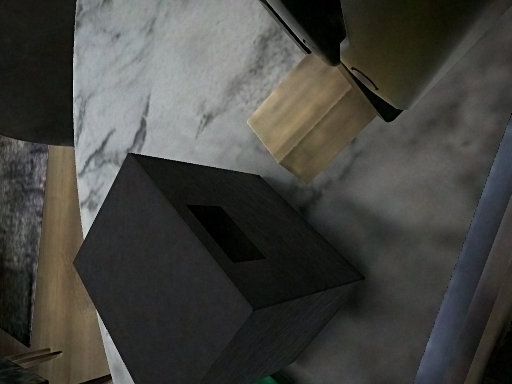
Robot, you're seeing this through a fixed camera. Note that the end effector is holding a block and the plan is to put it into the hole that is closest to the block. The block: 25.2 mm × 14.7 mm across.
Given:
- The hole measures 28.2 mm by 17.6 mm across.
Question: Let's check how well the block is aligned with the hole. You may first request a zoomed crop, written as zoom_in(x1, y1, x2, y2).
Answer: zoom_in(120, 0, 410, 290)
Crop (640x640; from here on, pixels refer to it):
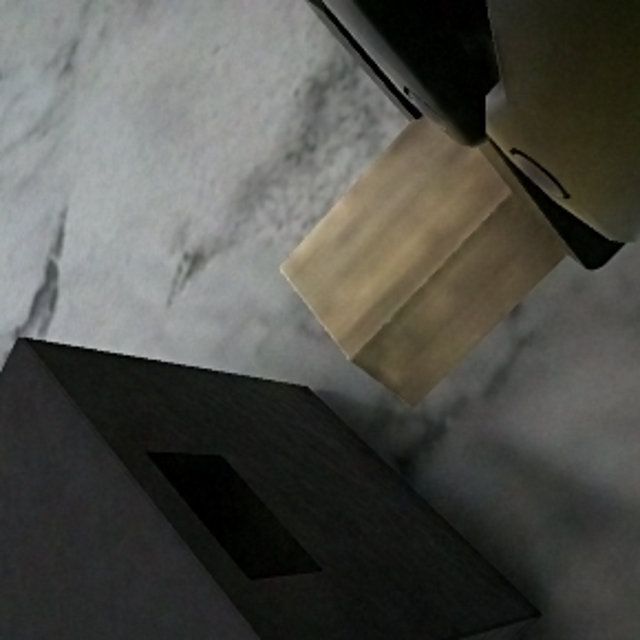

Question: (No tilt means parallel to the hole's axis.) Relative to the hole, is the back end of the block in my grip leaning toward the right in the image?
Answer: Yes

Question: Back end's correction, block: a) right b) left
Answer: b

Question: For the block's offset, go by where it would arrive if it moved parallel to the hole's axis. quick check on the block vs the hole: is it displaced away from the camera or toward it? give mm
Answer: toward the camera, 2 mm

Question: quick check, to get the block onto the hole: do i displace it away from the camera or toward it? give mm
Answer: away from the camera, 2 mm
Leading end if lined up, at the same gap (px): (348, 336)

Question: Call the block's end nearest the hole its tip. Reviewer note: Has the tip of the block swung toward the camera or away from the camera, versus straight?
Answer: The tip has swung 6° toward the camera.

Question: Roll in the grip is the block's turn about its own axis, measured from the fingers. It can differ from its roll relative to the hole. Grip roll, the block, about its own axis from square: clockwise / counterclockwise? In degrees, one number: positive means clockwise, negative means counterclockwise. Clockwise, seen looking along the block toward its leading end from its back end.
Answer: 11

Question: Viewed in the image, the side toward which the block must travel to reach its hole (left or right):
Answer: Right

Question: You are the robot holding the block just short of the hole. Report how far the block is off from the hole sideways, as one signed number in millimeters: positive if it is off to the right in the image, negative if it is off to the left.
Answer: -1 mm
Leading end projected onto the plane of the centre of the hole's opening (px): (227, 512)
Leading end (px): (343, 336)

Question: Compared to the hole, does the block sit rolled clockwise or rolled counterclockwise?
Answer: Clockwise
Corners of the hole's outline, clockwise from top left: (144, 451), (221, 455), (324, 571), (249, 580)
